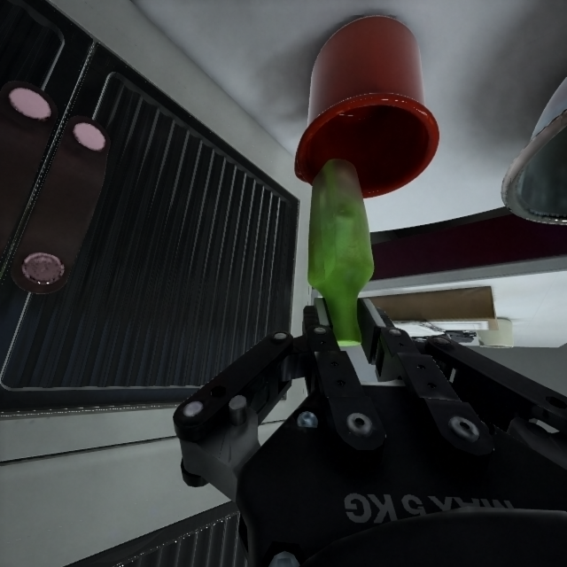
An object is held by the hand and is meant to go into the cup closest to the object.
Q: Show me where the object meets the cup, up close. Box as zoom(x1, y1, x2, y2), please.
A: zoom(210, 0, 510, 300)
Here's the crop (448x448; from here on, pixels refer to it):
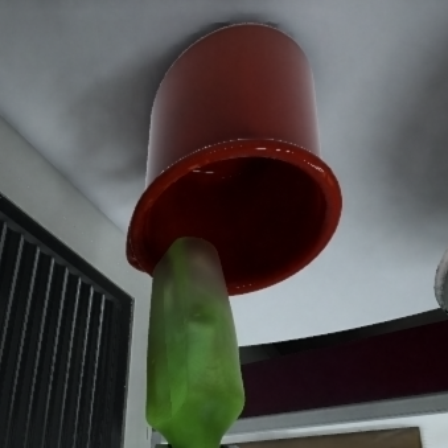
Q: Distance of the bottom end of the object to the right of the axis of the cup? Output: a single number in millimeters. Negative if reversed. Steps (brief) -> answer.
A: Leading end at [184, 261], cup at [228, 240]
Gap along the axis ≈ 4.2 mm
Pushed straight in, it lands at [184, 254]
Its miss has a component of 43.8 px to the left
Scale that way ≈ 2.16 px/mm
Offset = 43.8 / 2.16 = 20.3 mm
Final answer: -20.3
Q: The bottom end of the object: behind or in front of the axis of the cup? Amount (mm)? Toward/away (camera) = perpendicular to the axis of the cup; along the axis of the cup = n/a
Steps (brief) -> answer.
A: Leading end at [184, 261], cup at [228, 240]
Gap along the axis ≈ 4.2 mm
Pushed straight in, it lands at [184, 254]
Its miss has a component of 10.1 px away from the viewer
Scale that way ≈ 1.48 px/mm
Offset = 10.1 / 1.48 = 6.8 mm
Final answer: 6.8 mm behind
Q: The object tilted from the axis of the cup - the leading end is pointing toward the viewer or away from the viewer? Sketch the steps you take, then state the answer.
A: If it were straight, the object would be seen about 51° from end-on
It's seen about 48° from end-on
Its back end leans 51 - 48 = 3° toward the viewer, so its leading end points away from the viewer
Final answer: away
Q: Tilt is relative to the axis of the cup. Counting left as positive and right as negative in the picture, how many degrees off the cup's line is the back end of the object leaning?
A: -4°
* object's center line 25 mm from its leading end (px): [186, 304]
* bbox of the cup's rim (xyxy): [138, 156, 330, 293]
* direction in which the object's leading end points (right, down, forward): [0.02, -0.94, 0.34]
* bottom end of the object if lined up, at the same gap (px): [228, 247]
